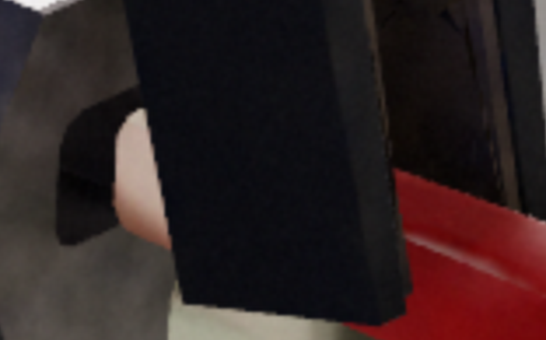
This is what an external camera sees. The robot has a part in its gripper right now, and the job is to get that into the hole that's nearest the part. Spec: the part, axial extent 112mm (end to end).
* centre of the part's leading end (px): (132, 158)
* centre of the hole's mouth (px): (107, 165)
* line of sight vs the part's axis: 57°
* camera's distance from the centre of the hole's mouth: 63.7 cm
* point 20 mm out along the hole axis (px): (263, 227)
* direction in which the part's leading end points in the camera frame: [-0.79, -0.30, 0.54]
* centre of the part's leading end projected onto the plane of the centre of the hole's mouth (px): (121, 153)

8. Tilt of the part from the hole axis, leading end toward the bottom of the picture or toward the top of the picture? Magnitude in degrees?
down, 1°

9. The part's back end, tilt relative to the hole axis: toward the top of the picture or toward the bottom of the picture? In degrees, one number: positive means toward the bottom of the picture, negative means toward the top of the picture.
-1

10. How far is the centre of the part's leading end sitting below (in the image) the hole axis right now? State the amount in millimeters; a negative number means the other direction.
-2

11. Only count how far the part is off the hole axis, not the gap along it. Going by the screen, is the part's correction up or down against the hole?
The correction is down on the screen.

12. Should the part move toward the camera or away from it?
toward

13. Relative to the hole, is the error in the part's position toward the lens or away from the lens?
Away from the lens
